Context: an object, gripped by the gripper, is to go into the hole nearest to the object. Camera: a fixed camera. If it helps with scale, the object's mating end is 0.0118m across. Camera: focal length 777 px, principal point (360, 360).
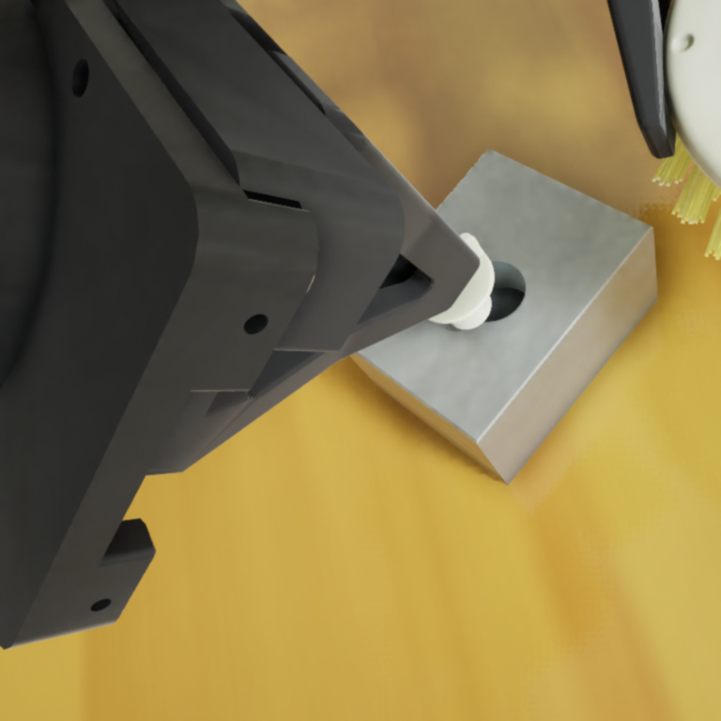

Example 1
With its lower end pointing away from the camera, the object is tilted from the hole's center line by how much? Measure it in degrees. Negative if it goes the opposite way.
1
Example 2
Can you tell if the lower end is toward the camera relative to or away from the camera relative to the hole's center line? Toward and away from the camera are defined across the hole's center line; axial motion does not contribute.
toward
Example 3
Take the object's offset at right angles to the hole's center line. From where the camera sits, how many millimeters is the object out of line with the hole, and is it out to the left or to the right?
7 mm, to the left
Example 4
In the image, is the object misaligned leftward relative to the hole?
Yes
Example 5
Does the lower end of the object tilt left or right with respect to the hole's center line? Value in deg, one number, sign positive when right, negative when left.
4
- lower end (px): (470, 309)
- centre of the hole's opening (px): (491, 291)
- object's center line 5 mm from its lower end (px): (464, 301)
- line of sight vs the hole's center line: 31°
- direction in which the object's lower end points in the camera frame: [0.41, 0.35, 0.84]
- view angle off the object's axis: 30°
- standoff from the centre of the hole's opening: 4 mm
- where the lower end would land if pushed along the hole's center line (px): (473, 315)
